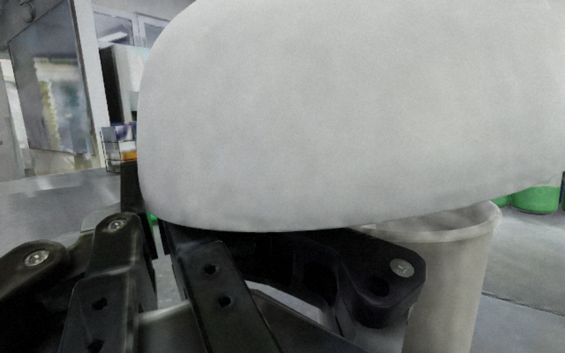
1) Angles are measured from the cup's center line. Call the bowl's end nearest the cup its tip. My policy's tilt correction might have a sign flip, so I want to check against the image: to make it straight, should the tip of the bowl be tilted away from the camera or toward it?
The tip should be tilted toward the camera.

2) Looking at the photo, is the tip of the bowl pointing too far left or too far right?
It's pointing too far right.

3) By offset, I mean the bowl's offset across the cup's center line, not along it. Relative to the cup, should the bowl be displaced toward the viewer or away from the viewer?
Away from the viewer

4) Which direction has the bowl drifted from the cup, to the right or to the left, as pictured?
It has drifted to the left.
